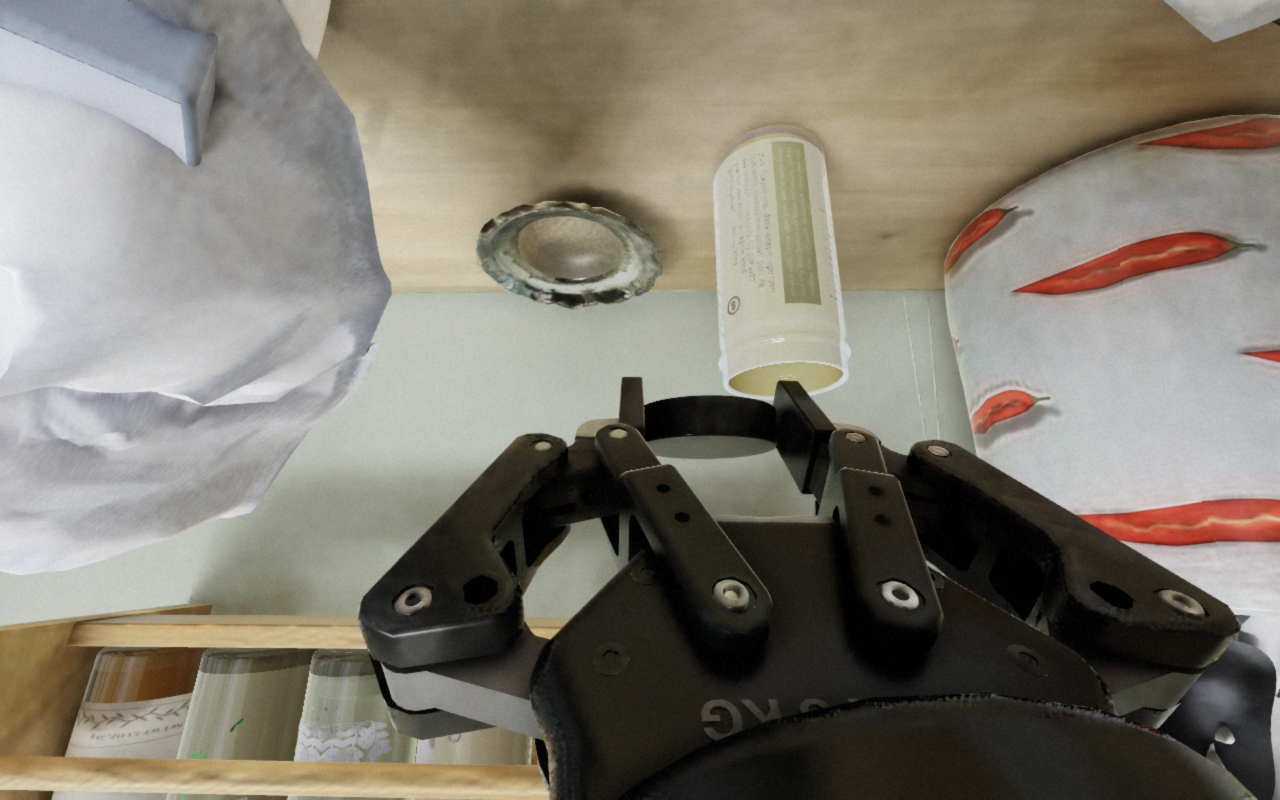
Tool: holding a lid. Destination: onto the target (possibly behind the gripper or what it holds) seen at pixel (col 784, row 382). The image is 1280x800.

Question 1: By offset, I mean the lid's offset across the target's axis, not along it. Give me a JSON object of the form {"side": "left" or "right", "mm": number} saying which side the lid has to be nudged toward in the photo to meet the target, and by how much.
{"side": "right", "mm": 29}
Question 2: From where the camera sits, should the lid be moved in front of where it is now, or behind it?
behind
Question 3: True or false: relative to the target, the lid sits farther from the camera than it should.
False
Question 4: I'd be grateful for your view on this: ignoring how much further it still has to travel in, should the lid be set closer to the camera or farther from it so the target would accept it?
farther
